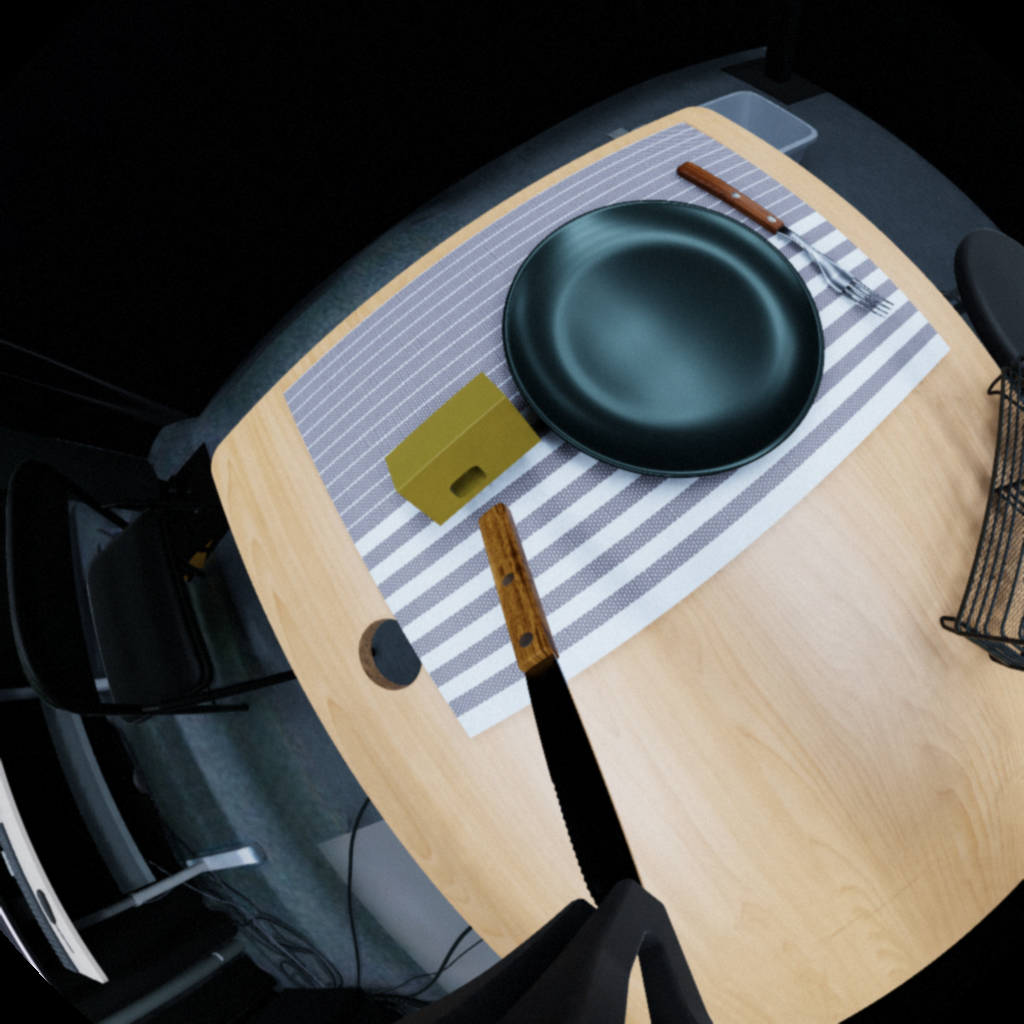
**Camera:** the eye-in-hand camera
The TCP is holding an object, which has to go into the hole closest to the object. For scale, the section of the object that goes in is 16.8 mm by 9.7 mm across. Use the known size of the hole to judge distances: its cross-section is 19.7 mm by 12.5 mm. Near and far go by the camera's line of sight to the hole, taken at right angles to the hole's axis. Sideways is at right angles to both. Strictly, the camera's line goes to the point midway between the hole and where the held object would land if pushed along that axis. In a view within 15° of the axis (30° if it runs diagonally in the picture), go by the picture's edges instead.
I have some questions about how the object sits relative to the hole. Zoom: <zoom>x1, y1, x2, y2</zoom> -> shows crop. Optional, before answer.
<zoom>410, 420, 600, 610</zoom>
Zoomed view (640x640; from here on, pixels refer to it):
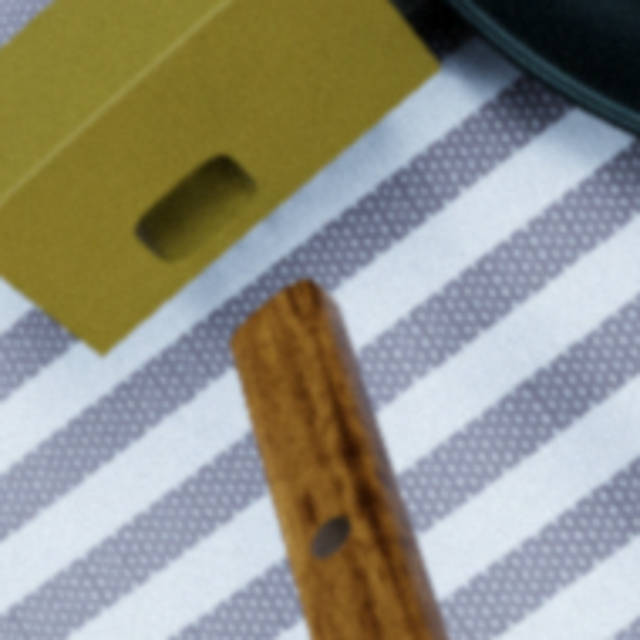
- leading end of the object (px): (281, 316)
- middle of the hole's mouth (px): (196, 209)
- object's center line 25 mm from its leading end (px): (310, 409)
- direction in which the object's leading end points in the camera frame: [-0.19, -0.51, 0.84]
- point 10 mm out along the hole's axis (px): (216, 245)
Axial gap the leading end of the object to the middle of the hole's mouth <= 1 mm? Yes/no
no
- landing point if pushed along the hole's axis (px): (233, 236)
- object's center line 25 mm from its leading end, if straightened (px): (345, 422)
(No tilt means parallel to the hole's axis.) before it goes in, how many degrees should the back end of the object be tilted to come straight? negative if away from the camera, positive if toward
-12°
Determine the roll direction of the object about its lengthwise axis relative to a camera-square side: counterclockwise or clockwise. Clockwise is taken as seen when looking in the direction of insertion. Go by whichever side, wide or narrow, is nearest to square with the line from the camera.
counterclockwise
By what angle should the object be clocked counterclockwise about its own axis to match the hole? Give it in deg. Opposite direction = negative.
-2
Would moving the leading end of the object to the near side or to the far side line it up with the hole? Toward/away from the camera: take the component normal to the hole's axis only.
near side
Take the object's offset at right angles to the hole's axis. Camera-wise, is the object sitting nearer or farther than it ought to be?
farther
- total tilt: 14°
